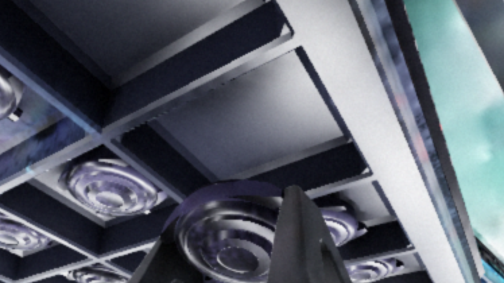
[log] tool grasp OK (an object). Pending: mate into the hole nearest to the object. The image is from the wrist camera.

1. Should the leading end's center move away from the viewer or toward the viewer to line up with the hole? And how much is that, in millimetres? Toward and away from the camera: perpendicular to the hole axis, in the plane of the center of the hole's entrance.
Toward, 0.3 mm
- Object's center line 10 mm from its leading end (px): [239, 252]
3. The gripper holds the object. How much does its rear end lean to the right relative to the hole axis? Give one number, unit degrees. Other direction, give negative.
-7
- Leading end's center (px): [243, 225]
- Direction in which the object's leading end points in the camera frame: [0.16, -0.68, 0.72]
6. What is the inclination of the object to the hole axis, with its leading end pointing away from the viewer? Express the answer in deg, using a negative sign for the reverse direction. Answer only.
10
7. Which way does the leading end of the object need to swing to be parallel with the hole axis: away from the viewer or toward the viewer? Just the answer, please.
Toward
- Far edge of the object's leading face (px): [241, 264]
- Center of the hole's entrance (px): [245, 158]
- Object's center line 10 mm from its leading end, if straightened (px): [243, 255]
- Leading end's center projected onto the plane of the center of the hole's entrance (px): [245, 158]
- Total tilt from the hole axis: 12 degrees
